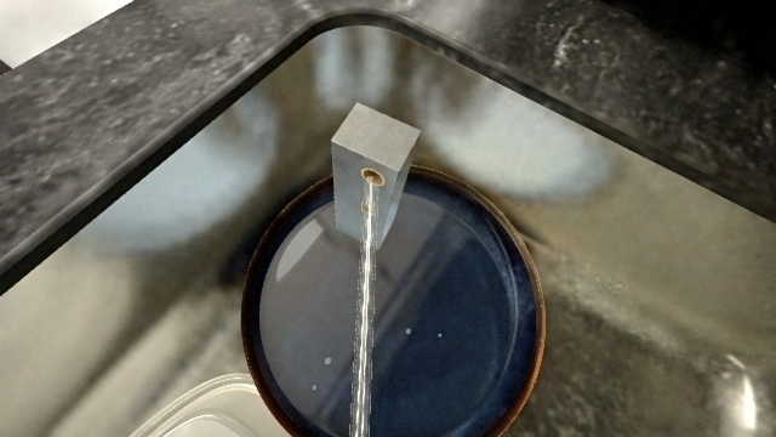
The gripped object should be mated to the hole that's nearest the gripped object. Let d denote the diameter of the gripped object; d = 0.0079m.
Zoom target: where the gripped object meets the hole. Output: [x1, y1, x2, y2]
[320, 130, 450, 260]
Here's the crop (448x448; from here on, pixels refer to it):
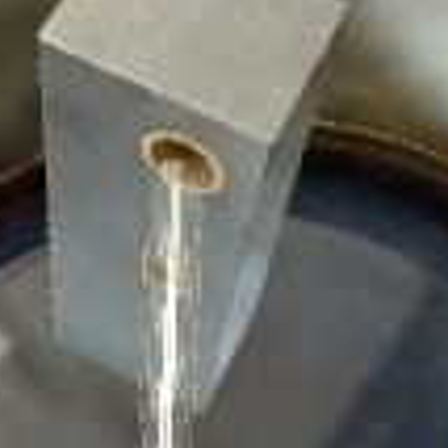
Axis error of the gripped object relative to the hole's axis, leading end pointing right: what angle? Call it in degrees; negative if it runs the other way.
-23
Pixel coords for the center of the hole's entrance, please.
(182, 164)
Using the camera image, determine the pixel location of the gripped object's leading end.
(177, 171)
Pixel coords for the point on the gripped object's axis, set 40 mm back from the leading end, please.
(166, 412)
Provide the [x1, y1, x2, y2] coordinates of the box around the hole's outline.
[148, 137, 216, 189]
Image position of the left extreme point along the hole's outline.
(149, 144)
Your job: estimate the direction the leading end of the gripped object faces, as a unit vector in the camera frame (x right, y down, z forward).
[0.02, -0.90, 0.44]
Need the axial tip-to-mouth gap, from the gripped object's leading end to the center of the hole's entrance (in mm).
1.9 mm
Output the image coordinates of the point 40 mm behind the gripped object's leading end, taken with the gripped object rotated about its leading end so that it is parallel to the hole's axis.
(53, 385)
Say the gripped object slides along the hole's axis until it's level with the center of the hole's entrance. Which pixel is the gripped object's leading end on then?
(182, 162)
